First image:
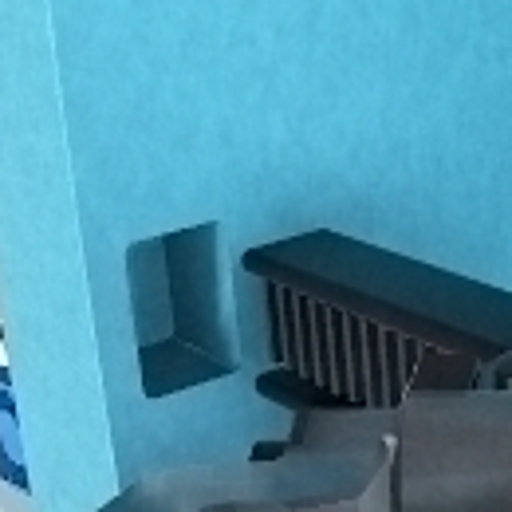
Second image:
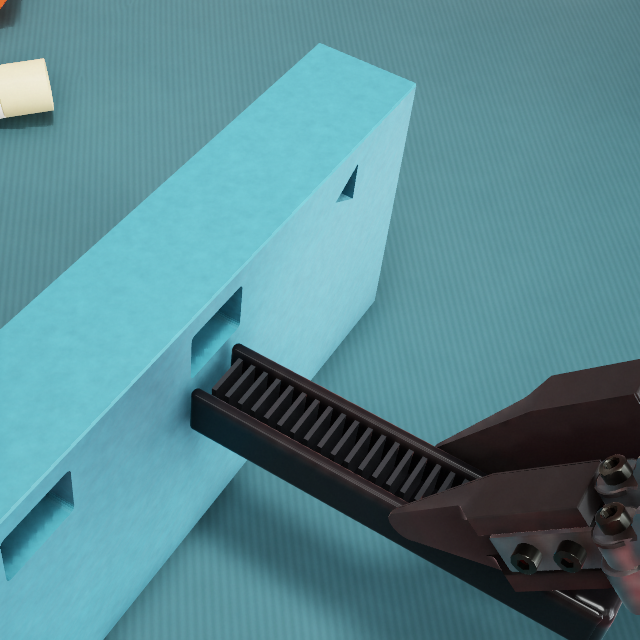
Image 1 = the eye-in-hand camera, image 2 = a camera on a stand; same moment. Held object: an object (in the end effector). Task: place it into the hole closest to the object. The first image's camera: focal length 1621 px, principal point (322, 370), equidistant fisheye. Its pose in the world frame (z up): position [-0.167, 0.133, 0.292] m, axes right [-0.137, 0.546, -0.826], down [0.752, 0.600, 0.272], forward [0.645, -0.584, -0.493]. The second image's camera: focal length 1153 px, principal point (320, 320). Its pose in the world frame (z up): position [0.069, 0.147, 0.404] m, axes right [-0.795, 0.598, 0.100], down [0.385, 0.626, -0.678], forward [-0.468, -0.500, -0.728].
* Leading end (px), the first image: (288, 309)
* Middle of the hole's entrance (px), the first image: (184, 309)
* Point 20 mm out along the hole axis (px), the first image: (267, 349)
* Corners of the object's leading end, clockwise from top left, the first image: (235, 249), (325, 224), (338, 366), (251, 396)
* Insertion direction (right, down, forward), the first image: [-0.56, -0.26, 0.79]
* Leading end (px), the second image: (212, 383)
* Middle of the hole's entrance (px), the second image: (216, 332)
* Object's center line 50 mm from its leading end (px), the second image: (393, 482)
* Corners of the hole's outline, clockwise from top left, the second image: (242, 283), (239, 326), (190, 380), (191, 338)
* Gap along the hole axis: 2 mm
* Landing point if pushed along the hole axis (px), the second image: (206, 380)
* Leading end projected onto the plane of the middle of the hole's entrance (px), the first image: (281, 307)
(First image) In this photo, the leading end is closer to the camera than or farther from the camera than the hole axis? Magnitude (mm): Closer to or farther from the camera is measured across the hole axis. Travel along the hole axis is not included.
Farther, 14 mm
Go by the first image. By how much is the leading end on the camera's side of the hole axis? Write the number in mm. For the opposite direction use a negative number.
-14
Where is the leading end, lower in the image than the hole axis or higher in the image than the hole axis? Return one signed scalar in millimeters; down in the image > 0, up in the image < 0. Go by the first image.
-6
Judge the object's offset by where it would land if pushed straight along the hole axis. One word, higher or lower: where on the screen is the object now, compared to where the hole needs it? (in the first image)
higher
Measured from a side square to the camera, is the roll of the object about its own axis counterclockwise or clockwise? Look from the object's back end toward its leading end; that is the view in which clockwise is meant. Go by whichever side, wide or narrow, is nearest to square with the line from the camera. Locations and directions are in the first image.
Counterclockwise
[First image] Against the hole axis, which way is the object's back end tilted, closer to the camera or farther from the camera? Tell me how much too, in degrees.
Farther, 1°
